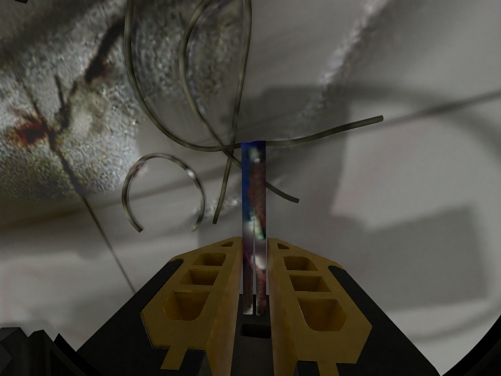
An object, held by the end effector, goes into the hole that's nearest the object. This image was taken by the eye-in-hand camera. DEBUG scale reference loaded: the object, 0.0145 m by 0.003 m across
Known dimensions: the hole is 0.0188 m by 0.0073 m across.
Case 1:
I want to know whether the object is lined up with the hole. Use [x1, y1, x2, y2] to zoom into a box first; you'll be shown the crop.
[190, 236, 330, 376]
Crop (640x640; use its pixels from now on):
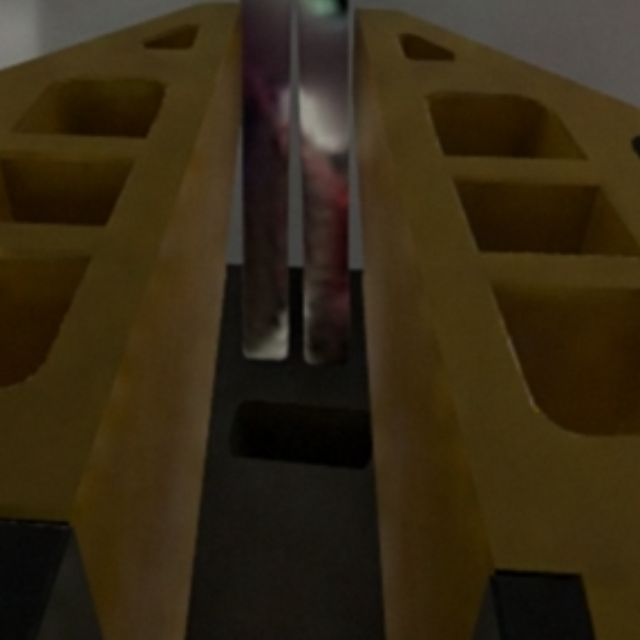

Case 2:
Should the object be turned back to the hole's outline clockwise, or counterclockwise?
clockwise

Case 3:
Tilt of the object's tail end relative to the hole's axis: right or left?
Right

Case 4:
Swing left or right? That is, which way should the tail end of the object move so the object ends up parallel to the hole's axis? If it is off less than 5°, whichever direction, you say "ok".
Left

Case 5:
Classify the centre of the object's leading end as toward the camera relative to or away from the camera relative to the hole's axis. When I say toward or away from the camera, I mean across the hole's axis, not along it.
Away

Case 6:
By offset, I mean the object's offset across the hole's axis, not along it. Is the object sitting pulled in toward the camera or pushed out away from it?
Pushed out away from the camera, 8 mm.

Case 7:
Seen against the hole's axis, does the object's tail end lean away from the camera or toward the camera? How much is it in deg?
Toward, 3°

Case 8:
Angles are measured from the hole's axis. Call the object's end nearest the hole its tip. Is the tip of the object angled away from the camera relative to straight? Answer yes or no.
yes

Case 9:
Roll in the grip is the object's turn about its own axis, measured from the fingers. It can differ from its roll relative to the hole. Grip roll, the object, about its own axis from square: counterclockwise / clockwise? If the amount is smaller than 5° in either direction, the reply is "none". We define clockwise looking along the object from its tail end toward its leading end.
none

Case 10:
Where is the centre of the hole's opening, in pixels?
[300, 433]

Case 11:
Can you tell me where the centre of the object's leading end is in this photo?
[296, 353]

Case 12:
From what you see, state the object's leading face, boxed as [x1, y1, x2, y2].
[243, 341, 349, 365]

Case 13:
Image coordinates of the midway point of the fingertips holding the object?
[294, 37]

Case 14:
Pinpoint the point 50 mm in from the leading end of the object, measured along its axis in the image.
[294, 42]

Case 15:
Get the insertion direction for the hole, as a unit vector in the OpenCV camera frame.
[0.16, 0.95, 0.26]

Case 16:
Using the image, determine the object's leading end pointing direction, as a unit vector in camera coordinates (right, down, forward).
[0.01, 0.95, 0.30]

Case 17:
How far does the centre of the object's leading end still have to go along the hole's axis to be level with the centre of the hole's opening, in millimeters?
3 mm

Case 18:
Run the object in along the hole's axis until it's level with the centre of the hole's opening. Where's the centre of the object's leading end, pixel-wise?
[300, 372]

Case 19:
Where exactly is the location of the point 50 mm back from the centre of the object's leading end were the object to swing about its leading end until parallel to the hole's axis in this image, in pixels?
[235, 38]
